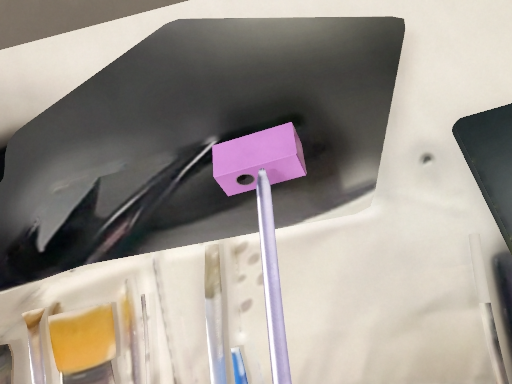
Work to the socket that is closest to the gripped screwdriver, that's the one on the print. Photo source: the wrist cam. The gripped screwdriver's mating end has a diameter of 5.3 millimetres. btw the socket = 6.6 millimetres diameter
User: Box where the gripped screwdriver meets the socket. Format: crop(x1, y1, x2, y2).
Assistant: crop(190, 130, 320, 260)
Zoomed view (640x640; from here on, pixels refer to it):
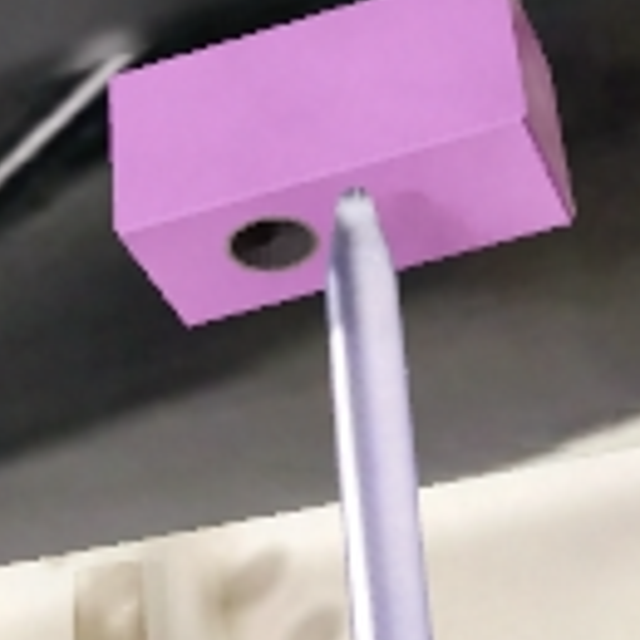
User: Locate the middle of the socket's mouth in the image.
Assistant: [272, 244]
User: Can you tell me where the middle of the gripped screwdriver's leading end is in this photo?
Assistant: [353, 196]
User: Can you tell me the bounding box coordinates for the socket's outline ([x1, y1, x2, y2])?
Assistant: [230, 219, 314, 269]
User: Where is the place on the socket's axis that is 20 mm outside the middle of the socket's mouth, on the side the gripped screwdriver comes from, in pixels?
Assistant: [289, 461]
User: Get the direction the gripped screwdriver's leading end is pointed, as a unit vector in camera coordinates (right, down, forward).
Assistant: [-0.07, -0.83, 0.55]
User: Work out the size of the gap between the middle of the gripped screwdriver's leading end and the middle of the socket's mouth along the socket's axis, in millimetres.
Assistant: 3.9
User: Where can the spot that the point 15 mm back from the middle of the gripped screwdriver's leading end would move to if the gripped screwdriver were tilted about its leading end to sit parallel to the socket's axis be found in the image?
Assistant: [371, 365]
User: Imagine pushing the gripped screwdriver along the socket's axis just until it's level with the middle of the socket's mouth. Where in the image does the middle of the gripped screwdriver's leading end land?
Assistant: [349, 155]
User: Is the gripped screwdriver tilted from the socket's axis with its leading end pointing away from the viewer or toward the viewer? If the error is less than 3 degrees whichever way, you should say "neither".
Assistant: neither
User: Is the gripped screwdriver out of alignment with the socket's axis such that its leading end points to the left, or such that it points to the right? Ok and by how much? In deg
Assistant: 1 degree right
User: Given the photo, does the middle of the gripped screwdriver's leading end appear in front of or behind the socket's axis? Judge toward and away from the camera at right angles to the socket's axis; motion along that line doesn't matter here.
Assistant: in front
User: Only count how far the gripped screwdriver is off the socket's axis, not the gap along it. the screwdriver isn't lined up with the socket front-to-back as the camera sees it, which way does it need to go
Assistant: back, away from the camera
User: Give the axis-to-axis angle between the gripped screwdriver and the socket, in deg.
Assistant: 1
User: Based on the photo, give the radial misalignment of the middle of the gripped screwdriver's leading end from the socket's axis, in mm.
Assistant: 12.4
